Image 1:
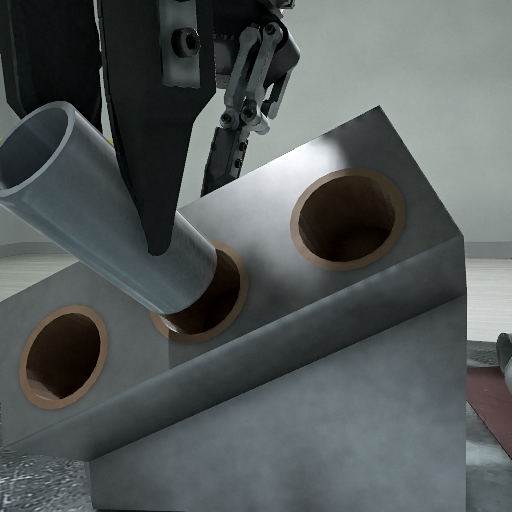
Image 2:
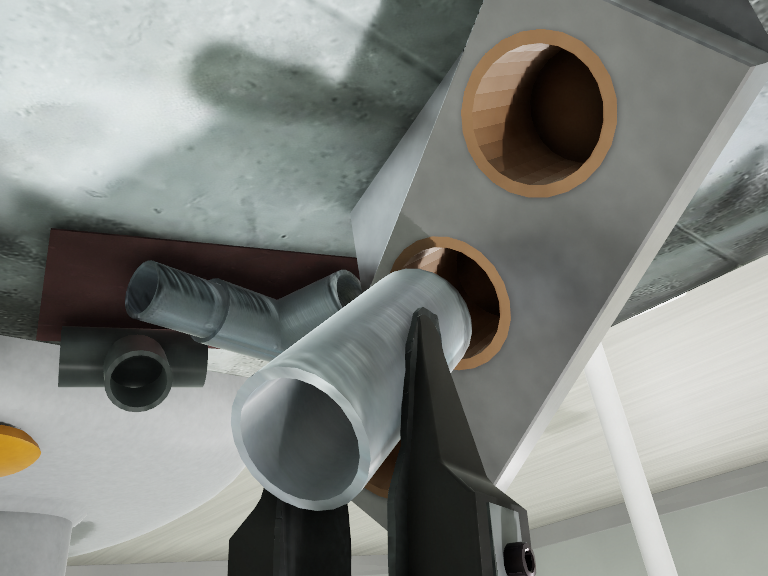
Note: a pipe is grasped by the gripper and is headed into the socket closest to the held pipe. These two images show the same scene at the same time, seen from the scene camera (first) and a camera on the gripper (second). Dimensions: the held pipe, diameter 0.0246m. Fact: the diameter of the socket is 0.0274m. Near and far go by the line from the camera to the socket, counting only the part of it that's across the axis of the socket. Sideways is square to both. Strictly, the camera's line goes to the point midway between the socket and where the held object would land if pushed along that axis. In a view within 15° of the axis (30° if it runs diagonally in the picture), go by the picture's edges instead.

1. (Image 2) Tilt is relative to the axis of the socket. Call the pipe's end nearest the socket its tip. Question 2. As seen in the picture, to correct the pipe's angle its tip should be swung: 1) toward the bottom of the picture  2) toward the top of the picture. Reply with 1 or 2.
1
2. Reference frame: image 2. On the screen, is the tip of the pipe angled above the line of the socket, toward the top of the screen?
Yes
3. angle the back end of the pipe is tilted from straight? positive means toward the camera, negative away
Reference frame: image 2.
+8°
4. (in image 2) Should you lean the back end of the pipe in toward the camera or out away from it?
away
